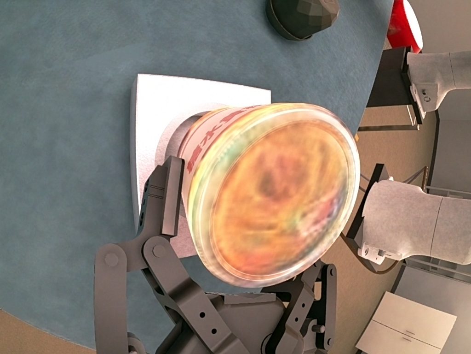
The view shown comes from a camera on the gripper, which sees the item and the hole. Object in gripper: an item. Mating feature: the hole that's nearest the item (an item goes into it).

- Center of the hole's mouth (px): (215, 163)
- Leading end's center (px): (231, 163)
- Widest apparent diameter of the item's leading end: 112 px
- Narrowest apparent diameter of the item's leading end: 98 px
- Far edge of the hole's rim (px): (257, 167)
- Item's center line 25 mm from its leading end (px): (248, 176)
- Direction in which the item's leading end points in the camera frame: [-0.41, -0.34, 0.85]
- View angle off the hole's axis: 27 deg
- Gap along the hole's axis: 37 mm
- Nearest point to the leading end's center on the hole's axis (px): (240, 166)
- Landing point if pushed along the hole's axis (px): (207, 160)
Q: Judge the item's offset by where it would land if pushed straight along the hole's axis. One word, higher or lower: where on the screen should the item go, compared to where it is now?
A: lower
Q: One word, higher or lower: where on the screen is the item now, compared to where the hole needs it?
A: higher
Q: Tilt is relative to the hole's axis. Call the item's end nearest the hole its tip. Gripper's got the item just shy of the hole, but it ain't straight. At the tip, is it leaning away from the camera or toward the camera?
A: Away
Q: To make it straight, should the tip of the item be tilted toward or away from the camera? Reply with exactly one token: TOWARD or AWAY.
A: TOWARD
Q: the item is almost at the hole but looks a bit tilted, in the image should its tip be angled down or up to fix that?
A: its tip should be angled down.
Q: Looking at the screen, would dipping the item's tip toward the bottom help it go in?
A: Yes
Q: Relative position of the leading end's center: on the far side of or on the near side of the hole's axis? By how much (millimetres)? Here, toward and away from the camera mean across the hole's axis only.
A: 7 mm to the near side
